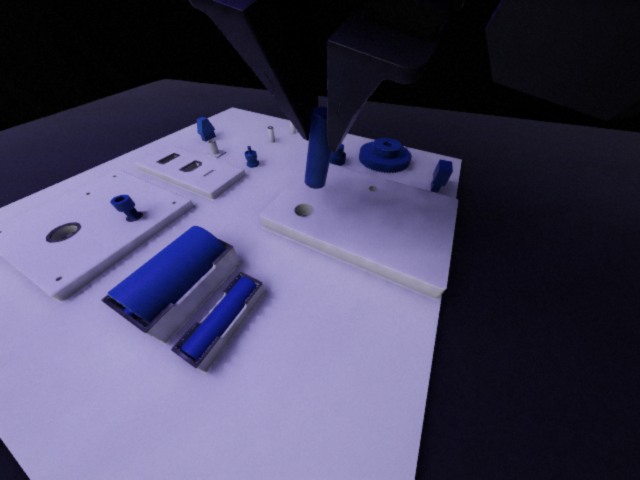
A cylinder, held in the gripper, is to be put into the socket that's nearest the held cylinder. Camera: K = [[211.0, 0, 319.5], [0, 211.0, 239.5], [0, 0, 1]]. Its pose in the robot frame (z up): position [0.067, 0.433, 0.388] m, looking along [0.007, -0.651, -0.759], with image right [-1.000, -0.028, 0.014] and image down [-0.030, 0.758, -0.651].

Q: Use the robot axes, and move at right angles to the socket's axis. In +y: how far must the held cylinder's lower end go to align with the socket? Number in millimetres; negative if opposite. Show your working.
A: Move right ≈ -9.3 mm, along [-1.00, -0.08, 0.00]
Move away from the camera ≈ 1.2 mm, along [0.08, -1.00, 0.00]
y: -9.3 × -0.08 + 1.2 × -1.0 = -0.5 mm
So: -0.5

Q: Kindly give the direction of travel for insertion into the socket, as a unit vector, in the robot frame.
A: [0.00, 0.00, -1.00]

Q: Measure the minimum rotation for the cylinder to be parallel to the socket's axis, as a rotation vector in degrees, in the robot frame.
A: [2, 8, 0]

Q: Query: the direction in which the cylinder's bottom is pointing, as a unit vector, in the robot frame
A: [0.14, -0.04, -0.99]

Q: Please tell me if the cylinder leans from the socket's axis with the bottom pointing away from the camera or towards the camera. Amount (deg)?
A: 3° away

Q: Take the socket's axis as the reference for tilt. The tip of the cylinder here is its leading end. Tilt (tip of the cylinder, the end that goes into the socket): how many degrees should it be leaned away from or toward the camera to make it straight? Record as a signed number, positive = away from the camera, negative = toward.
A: -3°

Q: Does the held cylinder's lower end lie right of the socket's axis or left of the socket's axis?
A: right

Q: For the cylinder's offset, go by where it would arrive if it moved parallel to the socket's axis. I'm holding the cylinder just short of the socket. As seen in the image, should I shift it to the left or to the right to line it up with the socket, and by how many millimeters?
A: To the left, 9.3 mm

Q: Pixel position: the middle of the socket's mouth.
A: (304, 209)

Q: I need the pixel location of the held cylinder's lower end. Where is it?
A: (314, 182)

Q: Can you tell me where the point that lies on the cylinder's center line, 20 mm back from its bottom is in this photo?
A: (318, 158)

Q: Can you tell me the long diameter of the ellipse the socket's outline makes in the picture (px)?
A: 19

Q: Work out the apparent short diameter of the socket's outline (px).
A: 13

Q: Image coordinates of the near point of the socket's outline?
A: (304, 216)

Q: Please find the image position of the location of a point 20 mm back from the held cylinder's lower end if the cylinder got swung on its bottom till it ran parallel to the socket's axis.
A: (314, 157)

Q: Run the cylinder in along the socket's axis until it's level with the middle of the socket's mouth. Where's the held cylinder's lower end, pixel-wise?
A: (314, 210)
